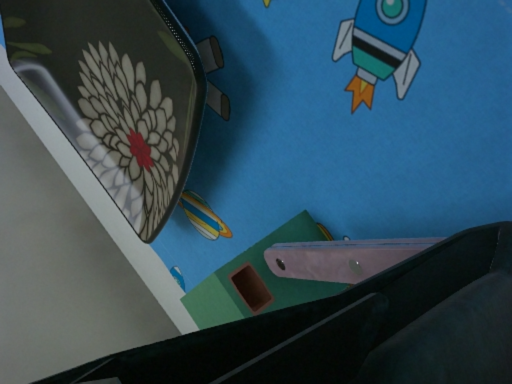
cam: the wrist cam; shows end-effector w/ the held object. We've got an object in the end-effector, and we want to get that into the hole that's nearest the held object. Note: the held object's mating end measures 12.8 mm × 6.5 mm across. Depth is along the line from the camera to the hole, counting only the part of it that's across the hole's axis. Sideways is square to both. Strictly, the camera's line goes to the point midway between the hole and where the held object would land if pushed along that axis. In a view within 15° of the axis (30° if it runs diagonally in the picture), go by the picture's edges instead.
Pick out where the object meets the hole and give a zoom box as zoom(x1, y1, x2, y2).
zoom(200, 190, 350, 340)
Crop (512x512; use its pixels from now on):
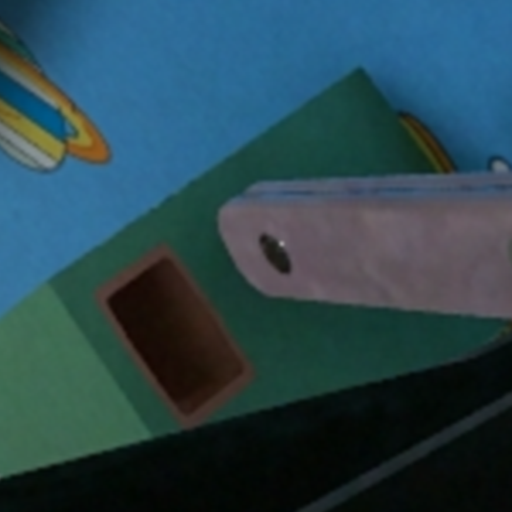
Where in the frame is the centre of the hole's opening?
(175, 335)
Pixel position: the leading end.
(246, 238)
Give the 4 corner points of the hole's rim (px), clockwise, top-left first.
(102, 300), (168, 253), (247, 368), (183, 420)
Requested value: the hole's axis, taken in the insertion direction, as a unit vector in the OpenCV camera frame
[-0.38, 0.39, 0.83]
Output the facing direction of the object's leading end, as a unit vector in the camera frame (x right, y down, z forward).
[-0.45, 0.12, 0.89]
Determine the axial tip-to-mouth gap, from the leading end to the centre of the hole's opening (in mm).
8.9 mm
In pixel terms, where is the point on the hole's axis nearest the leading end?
(204, 318)
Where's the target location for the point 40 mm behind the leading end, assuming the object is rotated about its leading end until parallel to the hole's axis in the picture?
(410, 132)
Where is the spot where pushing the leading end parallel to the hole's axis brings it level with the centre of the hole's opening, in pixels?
(217, 257)
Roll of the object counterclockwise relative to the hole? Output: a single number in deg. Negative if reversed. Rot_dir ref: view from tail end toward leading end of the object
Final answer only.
-0.3
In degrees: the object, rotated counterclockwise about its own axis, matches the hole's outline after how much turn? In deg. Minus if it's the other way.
0.3
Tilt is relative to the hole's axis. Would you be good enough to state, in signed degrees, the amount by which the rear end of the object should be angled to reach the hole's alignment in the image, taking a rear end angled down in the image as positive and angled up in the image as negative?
-15.6°
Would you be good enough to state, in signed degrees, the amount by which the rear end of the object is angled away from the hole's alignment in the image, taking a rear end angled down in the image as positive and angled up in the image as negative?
+15.6°
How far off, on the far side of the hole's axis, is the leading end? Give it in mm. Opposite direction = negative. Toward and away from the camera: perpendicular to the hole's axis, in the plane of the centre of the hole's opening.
10.6
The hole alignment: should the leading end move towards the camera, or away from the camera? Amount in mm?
Towards, 10.6 mm
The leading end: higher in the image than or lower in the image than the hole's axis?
Higher
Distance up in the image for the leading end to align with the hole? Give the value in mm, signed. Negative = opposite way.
-5.5
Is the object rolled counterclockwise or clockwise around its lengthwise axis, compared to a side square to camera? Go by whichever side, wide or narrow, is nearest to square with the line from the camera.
Counterclockwise
